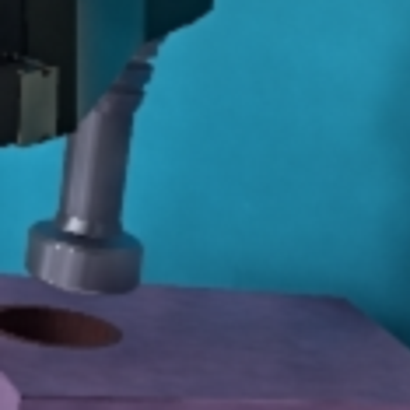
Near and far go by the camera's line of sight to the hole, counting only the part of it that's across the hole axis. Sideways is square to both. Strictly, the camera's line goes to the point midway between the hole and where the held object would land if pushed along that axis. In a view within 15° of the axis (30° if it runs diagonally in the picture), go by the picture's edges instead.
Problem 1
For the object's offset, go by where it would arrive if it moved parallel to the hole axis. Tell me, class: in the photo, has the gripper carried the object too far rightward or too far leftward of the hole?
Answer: It has carried it too far rightward.
